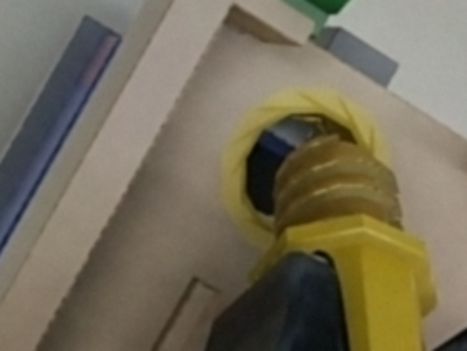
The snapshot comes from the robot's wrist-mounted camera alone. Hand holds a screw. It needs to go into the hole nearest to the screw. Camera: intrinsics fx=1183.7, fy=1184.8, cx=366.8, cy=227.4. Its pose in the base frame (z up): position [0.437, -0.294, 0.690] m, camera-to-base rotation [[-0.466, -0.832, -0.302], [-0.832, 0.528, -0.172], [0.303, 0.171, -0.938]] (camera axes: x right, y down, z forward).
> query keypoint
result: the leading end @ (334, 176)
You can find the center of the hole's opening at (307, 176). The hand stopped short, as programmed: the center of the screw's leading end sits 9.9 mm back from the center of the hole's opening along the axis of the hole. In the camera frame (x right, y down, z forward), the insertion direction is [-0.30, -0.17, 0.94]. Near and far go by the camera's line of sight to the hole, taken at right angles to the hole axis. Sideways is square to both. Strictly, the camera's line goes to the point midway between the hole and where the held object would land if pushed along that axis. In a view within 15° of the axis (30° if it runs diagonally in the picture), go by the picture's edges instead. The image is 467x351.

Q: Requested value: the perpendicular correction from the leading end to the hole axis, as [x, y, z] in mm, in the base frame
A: [-0.2, 1.9, 0.0]

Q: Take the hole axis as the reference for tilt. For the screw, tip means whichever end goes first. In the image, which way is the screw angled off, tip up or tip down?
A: Tip up

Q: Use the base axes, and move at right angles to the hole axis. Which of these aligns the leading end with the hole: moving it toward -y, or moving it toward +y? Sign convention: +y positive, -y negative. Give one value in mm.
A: 1.9

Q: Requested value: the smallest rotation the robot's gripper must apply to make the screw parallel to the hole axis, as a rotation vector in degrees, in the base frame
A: [26, 25, 0]

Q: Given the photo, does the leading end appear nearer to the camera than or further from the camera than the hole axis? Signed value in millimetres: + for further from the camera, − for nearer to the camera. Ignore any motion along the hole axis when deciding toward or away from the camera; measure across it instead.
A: 0.9

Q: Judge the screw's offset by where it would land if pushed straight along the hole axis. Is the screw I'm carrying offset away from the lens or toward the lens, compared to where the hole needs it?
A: It's offset away from the lens.

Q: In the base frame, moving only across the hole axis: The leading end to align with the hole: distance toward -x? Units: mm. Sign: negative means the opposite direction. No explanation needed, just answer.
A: 0.2
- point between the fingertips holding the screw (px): (370, 329)
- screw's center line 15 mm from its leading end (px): (340, 248)
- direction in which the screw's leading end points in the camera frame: [-0.07, -0.70, 0.71]
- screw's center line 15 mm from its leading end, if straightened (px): (365, 190)
